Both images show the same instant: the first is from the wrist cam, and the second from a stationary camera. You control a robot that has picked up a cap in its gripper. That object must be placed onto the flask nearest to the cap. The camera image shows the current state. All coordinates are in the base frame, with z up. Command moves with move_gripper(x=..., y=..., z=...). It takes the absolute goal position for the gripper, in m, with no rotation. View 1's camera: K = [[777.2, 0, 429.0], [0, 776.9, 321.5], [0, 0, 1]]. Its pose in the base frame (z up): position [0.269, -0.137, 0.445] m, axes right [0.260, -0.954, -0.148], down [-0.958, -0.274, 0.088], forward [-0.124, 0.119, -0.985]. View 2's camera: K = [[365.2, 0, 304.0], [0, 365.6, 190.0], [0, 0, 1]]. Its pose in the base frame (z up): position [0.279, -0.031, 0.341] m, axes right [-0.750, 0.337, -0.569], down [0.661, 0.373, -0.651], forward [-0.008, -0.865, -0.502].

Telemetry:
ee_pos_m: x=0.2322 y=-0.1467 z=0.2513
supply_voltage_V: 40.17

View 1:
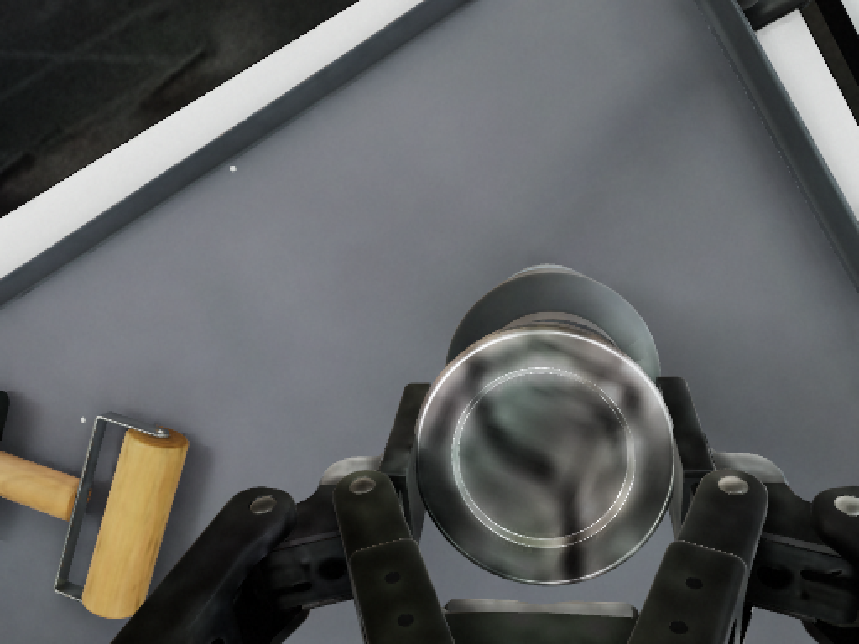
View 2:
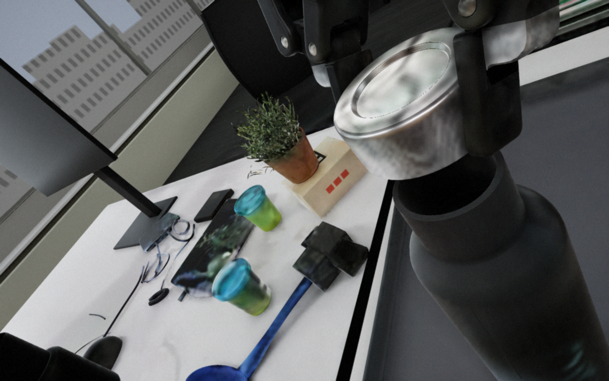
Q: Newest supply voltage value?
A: 40.17 V
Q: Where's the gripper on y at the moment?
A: -0.1467
